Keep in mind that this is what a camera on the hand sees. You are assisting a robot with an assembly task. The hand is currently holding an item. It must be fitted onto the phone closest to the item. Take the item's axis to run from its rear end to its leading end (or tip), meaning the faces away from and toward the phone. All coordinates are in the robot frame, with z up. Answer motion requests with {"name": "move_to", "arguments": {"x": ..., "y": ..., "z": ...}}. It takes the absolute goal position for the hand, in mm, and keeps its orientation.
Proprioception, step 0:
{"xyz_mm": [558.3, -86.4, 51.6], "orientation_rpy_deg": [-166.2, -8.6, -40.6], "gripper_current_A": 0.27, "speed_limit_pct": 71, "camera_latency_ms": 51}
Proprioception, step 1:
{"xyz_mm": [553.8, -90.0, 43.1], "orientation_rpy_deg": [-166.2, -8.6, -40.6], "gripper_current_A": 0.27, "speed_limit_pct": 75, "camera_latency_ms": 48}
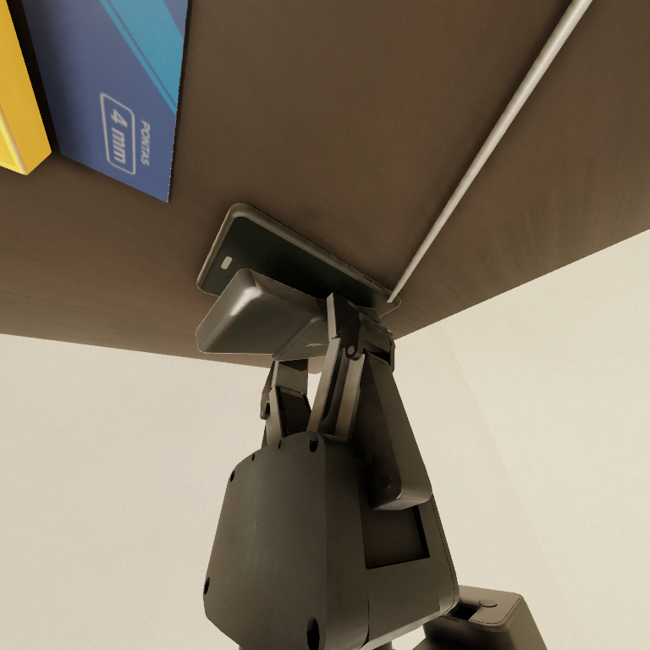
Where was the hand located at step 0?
[558.3, -86.4, 51.6]
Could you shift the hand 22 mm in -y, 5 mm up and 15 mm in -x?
{"name": "move_to", "arguments": {"x": 538.8, "y": -112.0, "z": 48.1}}
